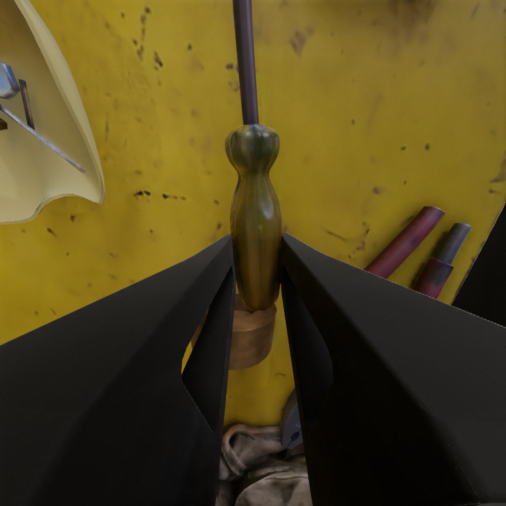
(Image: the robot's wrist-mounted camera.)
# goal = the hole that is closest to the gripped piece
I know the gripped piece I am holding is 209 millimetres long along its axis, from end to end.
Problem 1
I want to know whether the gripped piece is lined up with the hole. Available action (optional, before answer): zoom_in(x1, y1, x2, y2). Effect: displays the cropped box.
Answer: zoom_in(180, 170, 380, 370)
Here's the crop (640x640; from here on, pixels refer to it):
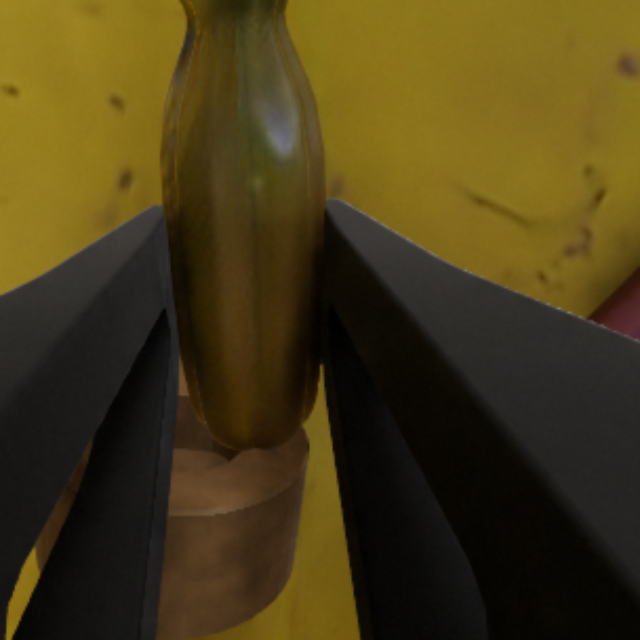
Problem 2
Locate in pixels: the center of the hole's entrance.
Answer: (176, 426)
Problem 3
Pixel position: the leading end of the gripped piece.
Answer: (256, 426)
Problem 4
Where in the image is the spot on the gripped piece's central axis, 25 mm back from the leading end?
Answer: (245, 276)
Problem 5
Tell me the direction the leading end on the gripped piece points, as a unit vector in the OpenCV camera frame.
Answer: [0.07, 0.90, 0.44]
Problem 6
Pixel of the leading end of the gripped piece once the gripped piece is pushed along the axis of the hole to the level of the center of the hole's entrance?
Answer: (254, 440)
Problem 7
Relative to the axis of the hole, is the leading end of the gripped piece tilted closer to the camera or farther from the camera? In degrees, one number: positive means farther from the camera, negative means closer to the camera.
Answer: +10.3
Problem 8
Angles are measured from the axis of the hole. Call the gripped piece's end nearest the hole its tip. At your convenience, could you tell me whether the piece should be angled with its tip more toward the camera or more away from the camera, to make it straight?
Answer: Toward
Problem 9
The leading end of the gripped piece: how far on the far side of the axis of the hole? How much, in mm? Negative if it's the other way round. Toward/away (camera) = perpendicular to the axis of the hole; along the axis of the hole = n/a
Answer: -1.9
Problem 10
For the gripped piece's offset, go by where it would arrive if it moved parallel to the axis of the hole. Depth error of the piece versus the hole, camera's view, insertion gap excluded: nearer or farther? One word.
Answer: nearer
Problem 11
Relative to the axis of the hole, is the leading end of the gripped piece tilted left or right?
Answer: Right
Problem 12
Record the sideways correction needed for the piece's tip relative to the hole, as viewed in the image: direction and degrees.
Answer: Left, 8.8°
